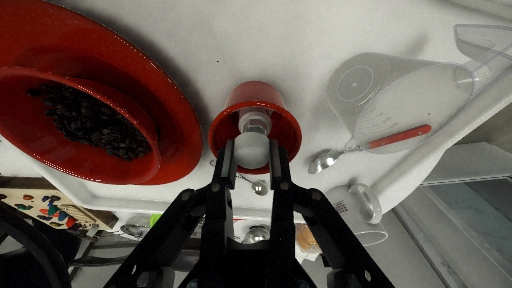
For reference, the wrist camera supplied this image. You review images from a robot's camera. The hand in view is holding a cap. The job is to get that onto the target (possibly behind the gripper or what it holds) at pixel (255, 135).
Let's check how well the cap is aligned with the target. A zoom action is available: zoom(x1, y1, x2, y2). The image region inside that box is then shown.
zoom(190, 80, 290, 180)
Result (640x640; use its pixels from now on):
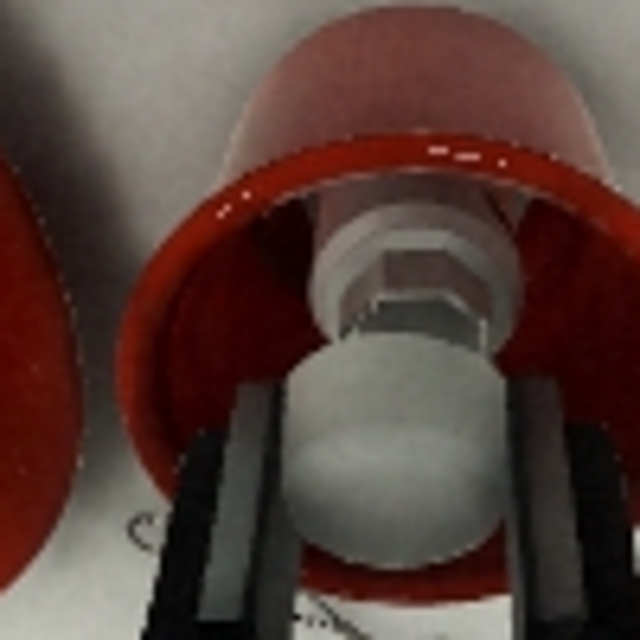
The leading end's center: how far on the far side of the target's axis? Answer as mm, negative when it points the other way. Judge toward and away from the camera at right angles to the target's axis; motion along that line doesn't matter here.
-7.3
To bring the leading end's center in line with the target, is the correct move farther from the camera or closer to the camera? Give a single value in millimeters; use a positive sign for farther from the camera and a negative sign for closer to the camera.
+7.3
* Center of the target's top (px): (419, 355)
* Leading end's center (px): (397, 414)
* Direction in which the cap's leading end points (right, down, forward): [0.01, -0.77, 0.64]
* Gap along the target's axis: 23.5 mm
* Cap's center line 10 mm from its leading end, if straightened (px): (396, 464)
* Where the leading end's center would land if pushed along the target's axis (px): (398, 318)
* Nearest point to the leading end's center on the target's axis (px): (420, 454)
